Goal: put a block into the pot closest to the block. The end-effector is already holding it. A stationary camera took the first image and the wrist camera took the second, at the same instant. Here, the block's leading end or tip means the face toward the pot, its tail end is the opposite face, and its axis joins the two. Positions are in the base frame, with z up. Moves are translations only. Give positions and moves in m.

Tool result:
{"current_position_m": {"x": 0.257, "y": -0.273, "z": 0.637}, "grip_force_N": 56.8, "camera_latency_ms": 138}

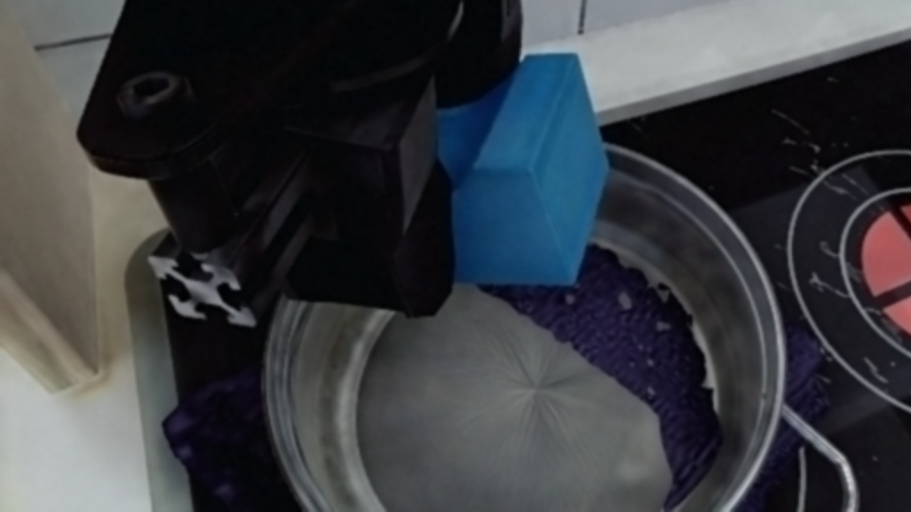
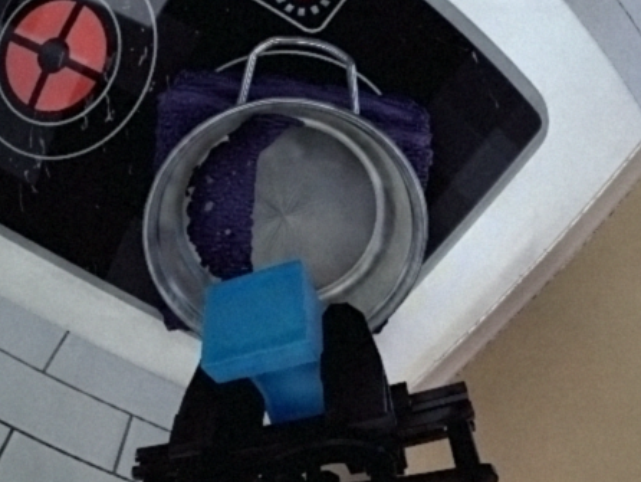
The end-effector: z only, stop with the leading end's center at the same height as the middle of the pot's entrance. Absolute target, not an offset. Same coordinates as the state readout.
{"x": 0.257, "y": -0.273, "z": 0.622}
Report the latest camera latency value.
138 ms
